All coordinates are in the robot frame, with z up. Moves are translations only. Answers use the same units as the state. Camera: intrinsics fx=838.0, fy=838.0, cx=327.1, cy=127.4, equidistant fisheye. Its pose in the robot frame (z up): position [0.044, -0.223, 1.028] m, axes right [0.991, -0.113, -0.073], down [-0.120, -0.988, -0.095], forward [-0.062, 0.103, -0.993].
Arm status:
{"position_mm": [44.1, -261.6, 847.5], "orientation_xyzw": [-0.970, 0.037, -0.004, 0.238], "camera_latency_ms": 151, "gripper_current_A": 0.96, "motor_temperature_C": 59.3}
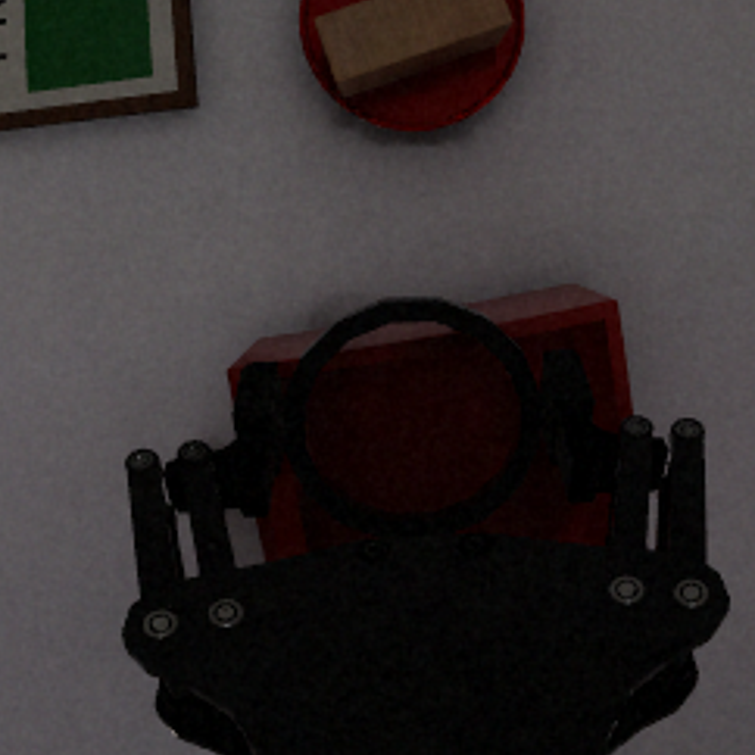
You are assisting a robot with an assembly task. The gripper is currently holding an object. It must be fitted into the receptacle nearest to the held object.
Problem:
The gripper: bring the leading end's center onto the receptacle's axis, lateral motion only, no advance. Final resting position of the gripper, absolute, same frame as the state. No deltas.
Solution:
[51.2, -290.3, 847.5]

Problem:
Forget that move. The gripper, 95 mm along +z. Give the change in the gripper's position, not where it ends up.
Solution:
[0.0, 0.0, 95.0]

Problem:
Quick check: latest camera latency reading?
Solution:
151 ms
